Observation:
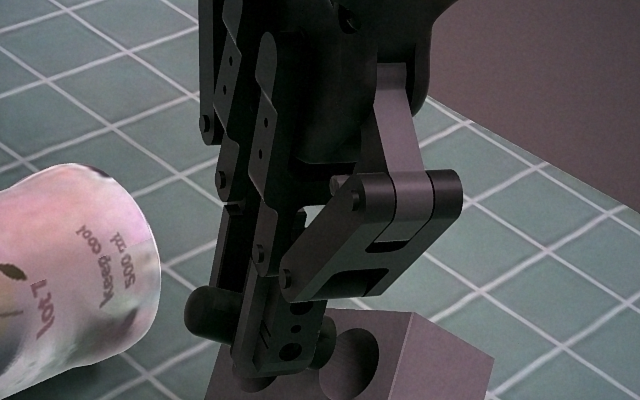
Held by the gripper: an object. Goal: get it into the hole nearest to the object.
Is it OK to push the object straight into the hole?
Not yet. Tilt the object's tail end 10° toward the top of the picture and 6° nearer to the camera, pivoting on its leading end. Shift the object 0.89 cm nearer to the camera. Then slide it straight in.
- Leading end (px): (318, 342)
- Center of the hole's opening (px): (348, 364)
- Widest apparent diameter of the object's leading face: 57 px
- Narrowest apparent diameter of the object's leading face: 33 px
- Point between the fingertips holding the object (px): (260, 320)
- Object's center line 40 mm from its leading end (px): (203, 310)
